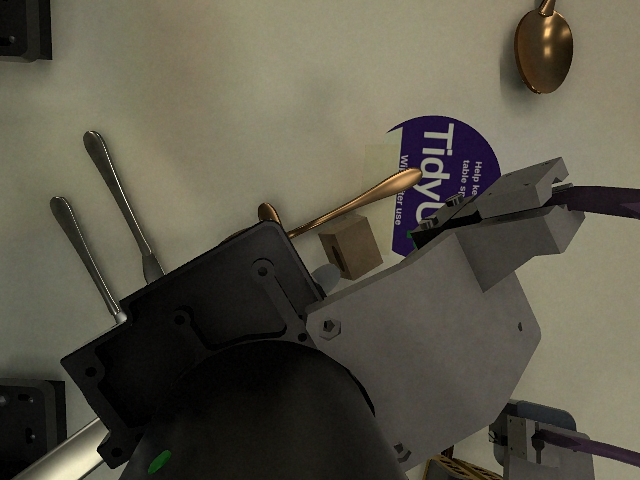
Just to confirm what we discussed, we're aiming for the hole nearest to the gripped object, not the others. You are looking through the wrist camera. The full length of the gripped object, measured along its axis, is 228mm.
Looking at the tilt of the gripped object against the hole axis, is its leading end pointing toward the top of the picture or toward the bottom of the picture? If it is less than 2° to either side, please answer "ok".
up
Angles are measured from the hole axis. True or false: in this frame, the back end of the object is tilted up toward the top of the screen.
False
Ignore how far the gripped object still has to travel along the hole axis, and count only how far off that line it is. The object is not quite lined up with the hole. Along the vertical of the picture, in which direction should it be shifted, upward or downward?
Upward
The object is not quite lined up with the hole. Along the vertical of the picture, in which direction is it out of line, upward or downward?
Downward
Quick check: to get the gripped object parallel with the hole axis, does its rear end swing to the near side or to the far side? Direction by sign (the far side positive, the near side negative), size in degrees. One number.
+3
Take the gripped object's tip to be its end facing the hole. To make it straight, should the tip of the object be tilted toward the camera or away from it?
The tip should be tilted 3° toward the camera.
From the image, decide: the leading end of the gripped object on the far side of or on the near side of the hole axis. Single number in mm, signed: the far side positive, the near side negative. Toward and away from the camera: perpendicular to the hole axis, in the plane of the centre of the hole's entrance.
-12.2
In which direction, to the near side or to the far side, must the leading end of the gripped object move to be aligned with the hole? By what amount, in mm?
12.2 mm to the far side
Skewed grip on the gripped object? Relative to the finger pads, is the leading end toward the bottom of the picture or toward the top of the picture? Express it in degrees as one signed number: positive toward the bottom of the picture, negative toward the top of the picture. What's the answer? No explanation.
0
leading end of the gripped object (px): [337, 269]
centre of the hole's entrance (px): [338, 258]
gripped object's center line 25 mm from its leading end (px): [307, 291]
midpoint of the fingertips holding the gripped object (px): [266, 319]
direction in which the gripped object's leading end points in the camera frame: [0.75, -0.49, 0.45]
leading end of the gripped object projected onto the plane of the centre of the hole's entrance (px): [349, 262]
